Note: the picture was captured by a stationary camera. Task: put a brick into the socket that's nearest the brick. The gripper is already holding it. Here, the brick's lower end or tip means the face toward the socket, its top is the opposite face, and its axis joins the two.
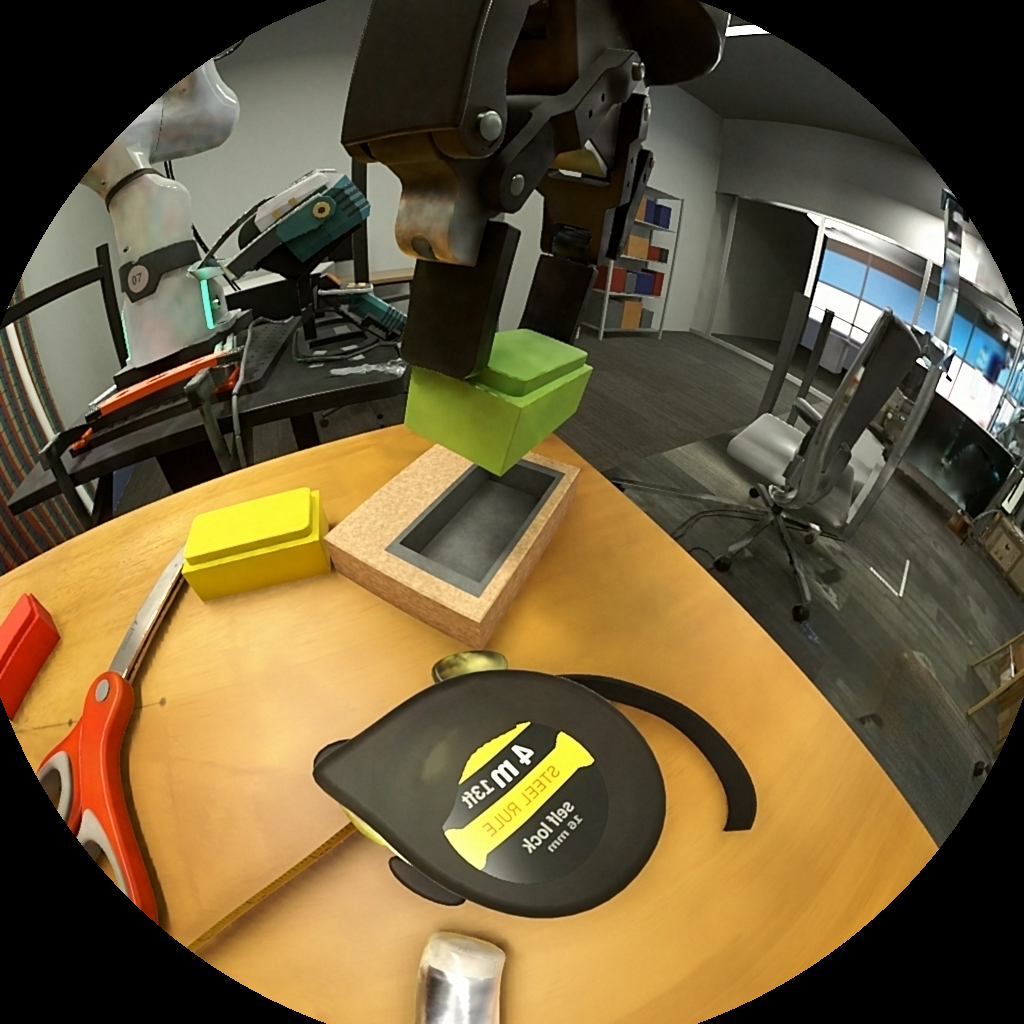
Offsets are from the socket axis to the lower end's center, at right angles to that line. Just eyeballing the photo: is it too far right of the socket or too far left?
It's too far right.
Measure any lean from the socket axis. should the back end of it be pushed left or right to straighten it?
left
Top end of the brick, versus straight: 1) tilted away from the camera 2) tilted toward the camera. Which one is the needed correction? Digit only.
2
